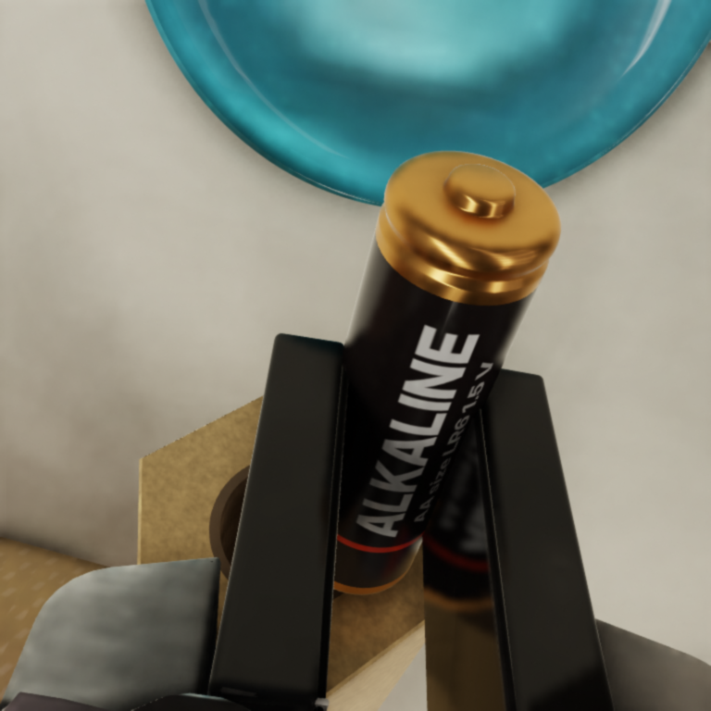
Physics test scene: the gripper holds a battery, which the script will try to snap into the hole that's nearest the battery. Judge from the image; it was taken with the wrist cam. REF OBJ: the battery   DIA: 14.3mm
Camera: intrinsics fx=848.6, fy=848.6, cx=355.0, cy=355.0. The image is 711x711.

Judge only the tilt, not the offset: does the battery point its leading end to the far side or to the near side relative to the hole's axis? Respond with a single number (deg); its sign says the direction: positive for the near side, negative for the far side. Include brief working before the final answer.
Leading end at (354, 543)
50 mm back along its center line: (482, 183)
If it were straight, that would be at (472, 240)
The difference has a component of 63.1 px to the far side
At about 9.05 px/mm, that's 63.1 / 9.05 = 7.0 mm
Its tail end leans asin(7.0 / 50) = 8° that way, so its leading end points to the near side
Answer: 8
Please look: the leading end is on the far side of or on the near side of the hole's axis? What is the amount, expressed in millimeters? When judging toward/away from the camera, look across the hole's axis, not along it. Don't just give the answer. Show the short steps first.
Leading end at (354, 543), hole at (292, 527)
Gap along the axis ≈ 1.7 mm
Pushed straight in, it lands at (351, 549)
Its miss has a component of 2.1 px to the near side
Scale that way ≈ 7.79 px/mm
Offset = 2.1 / 7.79 = 0.3 mm
Answer: near side, 0.3 mm
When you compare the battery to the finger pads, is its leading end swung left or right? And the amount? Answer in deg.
left, 2°
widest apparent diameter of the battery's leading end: 121 px
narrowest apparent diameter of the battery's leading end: 103 px
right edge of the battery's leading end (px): (412, 561)
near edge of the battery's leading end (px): (339, 595)
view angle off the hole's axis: 26°
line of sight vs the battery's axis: 34°
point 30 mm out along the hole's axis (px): (329, 382)
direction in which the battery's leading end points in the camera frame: [-0.19, 0.70, 0.69]
